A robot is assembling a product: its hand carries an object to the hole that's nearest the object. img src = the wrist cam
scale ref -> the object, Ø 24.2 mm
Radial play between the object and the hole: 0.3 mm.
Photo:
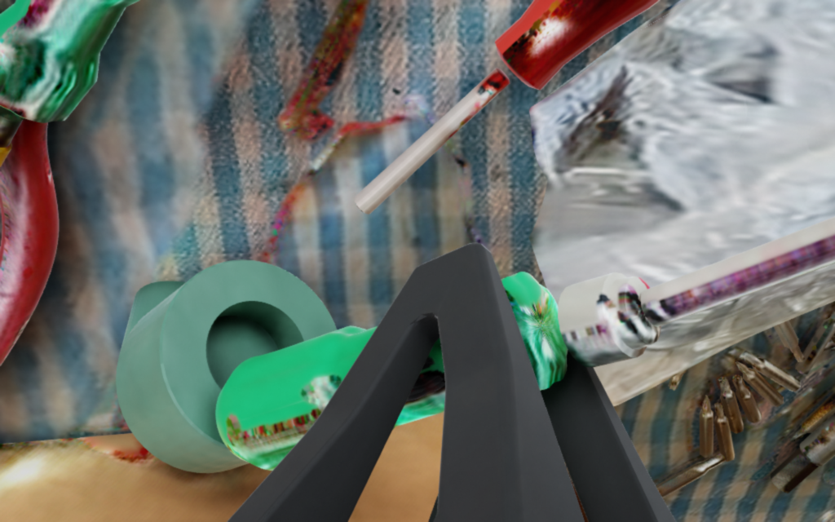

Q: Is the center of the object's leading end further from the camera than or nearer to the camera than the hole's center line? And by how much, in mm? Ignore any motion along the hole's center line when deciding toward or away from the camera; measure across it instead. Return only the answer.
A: nearer, 10.9 mm
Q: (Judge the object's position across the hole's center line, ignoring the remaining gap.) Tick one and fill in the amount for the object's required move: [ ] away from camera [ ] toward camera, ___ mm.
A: Away from camera, 10.9 mm
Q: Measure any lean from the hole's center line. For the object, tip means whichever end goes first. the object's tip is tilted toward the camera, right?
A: yes
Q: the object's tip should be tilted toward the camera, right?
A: no
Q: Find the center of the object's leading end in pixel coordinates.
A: (248, 419)
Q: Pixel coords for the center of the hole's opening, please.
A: (258, 353)
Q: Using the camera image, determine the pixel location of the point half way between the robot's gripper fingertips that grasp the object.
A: (494, 292)
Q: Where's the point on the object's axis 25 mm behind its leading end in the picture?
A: (325, 394)
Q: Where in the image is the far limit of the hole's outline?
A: (301, 333)
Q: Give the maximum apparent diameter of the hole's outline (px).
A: 110 px
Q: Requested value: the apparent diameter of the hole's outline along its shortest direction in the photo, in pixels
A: 98 px
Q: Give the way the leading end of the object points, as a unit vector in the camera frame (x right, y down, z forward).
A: [-0.72, 0.31, 0.62]
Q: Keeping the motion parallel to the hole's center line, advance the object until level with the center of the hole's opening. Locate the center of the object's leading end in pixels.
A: (241, 422)
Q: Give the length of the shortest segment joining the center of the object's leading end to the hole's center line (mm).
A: 16.4 mm
